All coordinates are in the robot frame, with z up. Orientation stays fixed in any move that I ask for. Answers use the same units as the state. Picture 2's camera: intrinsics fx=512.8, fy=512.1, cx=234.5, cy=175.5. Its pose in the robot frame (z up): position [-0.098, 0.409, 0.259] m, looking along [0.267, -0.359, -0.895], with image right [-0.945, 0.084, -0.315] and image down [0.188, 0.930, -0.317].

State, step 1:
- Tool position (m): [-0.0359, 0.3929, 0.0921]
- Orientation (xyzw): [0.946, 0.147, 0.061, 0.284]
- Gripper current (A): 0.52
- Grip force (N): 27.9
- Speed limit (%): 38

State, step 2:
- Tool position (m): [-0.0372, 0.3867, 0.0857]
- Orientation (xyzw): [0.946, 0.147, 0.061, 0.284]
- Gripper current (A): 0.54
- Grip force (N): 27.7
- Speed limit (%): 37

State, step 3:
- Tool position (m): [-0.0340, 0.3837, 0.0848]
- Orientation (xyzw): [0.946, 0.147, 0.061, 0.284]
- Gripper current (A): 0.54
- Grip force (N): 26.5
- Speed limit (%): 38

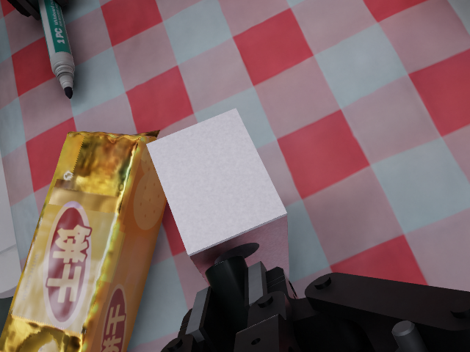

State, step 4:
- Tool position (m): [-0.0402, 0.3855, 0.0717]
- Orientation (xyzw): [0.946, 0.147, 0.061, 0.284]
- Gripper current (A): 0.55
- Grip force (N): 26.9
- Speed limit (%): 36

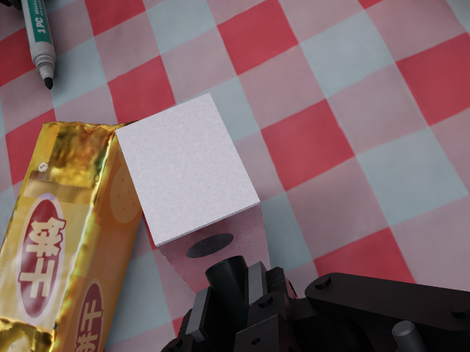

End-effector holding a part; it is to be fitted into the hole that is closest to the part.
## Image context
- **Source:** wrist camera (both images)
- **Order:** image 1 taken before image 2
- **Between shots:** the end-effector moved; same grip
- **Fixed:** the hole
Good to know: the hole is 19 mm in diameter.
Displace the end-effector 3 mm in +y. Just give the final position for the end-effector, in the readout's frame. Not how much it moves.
[-0.0402, 0.3885, 0.0717]
